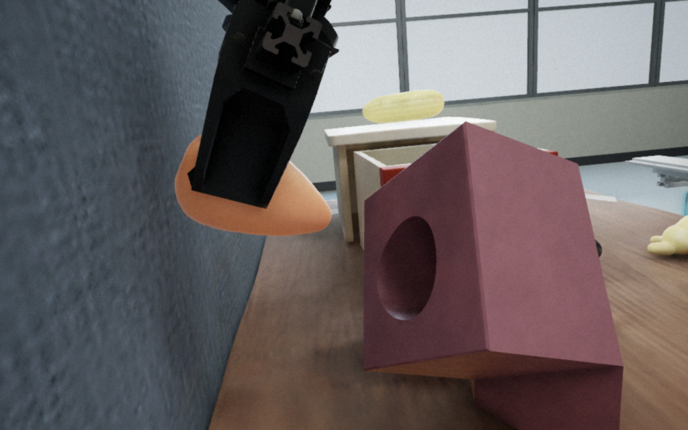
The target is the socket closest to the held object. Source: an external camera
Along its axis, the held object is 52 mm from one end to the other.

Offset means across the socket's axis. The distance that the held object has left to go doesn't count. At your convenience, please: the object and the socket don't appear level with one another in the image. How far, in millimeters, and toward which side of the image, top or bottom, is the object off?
Toward the top, 10.6 mm

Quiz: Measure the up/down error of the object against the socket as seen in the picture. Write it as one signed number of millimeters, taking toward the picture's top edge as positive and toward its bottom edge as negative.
+10.6 mm

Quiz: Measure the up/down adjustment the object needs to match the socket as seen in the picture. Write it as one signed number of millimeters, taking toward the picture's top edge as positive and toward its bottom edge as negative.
-10.6 mm

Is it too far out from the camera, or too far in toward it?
Too far out from the camera, 16.2 mm.

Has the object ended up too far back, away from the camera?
Yes

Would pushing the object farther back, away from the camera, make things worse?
Yes

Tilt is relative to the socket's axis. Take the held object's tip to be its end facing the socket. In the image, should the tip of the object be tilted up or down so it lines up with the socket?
up

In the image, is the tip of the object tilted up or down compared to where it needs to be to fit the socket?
down

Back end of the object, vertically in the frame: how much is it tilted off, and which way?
8°, up

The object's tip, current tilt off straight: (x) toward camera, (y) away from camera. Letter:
x
